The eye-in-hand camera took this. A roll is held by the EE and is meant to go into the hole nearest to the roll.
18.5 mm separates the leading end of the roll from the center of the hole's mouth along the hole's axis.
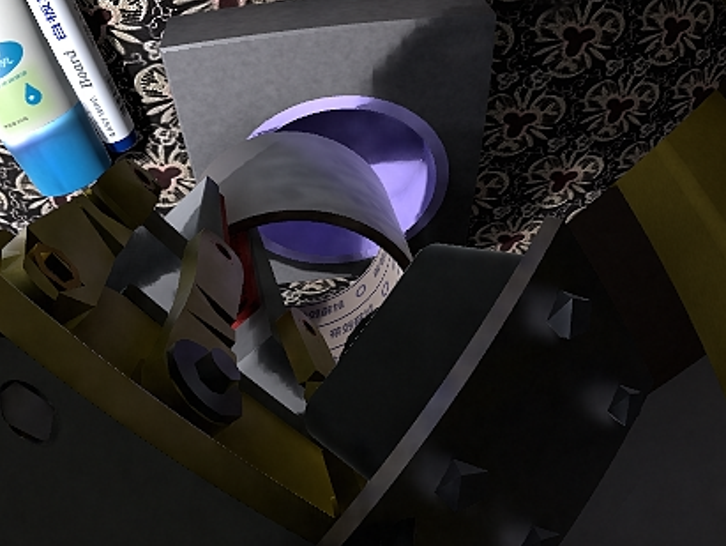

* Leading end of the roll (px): (289, 228)
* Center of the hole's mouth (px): (339, 190)
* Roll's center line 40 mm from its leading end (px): (291, 289)
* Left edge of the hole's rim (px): (242, 202)
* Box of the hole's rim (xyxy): [240, 108, 436, 255]
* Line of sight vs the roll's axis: 29°
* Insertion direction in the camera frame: [0.02, -0.69, 0.72]
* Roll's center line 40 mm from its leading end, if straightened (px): (295, 314)
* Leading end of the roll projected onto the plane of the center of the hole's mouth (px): (287, 195)

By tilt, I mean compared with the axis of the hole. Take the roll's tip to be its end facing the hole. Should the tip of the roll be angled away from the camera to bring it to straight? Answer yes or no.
no

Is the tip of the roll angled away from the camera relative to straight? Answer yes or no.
yes

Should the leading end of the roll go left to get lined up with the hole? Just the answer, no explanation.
No

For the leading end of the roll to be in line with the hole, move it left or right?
Right
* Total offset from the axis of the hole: 21.2 mm
